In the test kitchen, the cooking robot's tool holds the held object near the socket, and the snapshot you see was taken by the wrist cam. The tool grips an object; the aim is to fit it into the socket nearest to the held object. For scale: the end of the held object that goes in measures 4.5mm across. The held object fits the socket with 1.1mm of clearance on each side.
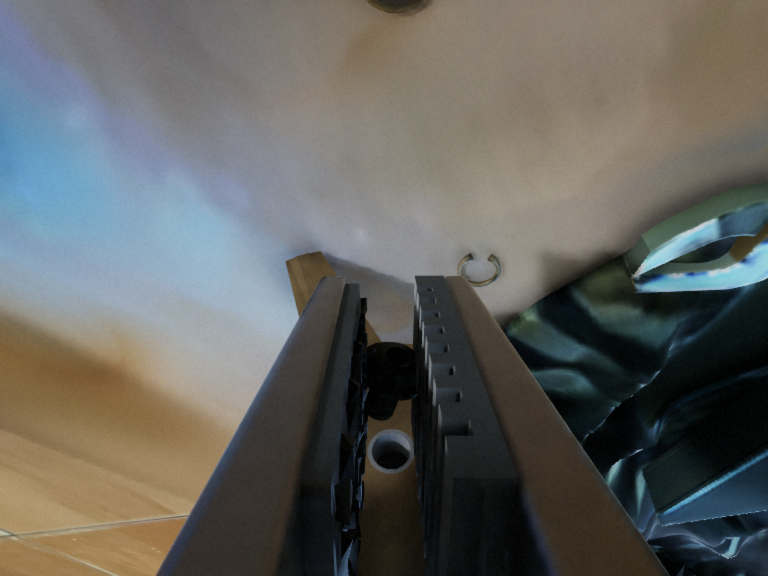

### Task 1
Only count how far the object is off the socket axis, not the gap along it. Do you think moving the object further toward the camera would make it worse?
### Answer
Yes
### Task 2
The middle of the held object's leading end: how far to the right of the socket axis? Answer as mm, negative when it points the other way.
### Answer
-1.3
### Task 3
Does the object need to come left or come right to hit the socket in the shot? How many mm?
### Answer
Right, 1.3 mm
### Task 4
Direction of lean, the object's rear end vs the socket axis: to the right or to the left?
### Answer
Right
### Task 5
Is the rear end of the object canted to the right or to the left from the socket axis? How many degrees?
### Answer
Right, 18 degrees
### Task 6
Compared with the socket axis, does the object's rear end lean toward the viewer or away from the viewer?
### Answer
Away
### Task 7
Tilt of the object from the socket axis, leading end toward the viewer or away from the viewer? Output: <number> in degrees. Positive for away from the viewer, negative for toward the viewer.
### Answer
-5
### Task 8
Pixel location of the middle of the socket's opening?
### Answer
(391, 450)
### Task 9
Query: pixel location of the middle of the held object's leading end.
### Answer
(378, 409)
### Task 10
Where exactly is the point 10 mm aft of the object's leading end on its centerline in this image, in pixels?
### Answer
(395, 363)
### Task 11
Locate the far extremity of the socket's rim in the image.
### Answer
(389, 432)
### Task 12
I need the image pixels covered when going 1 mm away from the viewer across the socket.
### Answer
5.4
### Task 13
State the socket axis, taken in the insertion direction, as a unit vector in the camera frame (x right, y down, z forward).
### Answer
[0.06, 0.73, 0.68]
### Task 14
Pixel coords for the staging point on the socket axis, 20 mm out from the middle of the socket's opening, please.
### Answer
(384, 383)
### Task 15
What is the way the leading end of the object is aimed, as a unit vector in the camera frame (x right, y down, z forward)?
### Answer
[-0.25, 0.78, 0.58]
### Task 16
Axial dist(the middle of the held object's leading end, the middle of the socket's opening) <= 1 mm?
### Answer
No
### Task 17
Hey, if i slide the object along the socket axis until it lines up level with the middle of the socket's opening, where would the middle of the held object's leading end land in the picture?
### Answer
(384, 460)
